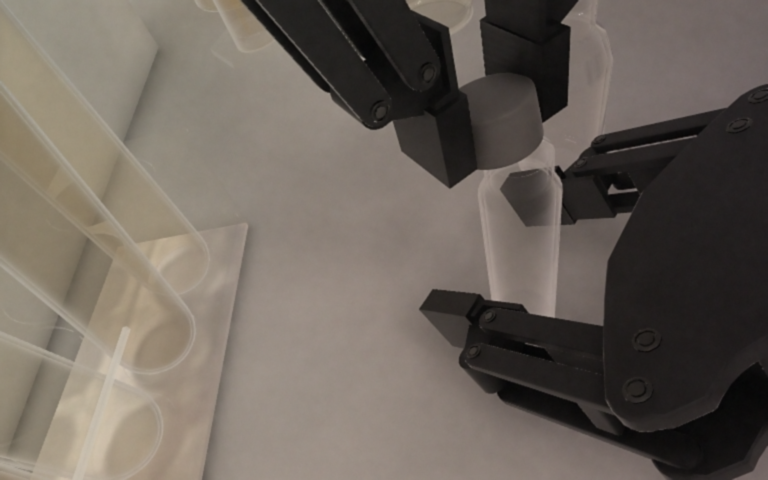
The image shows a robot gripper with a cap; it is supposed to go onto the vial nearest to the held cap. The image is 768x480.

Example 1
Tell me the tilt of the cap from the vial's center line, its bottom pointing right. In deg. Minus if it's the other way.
+7.8
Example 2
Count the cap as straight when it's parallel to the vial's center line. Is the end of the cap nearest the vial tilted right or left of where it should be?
right
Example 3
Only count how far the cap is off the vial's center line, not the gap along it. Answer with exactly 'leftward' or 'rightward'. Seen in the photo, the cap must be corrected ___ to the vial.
rightward
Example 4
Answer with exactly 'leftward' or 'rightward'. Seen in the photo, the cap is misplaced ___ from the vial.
leftward
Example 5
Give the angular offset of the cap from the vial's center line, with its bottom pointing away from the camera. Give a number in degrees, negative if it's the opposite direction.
-9.7
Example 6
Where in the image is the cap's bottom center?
(498, 143)
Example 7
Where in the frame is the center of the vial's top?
(517, 150)
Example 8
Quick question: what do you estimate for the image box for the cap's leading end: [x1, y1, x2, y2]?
[455, 118, 544, 171]
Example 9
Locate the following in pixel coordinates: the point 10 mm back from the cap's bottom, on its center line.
(488, 105)
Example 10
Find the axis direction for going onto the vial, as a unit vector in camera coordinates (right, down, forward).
[0.24, 0.60, 0.76]
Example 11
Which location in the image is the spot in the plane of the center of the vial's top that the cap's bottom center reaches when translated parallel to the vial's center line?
(499, 153)
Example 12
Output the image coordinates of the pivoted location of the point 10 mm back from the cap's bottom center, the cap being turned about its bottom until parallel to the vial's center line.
(495, 108)
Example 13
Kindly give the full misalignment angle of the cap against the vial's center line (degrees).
12.4°
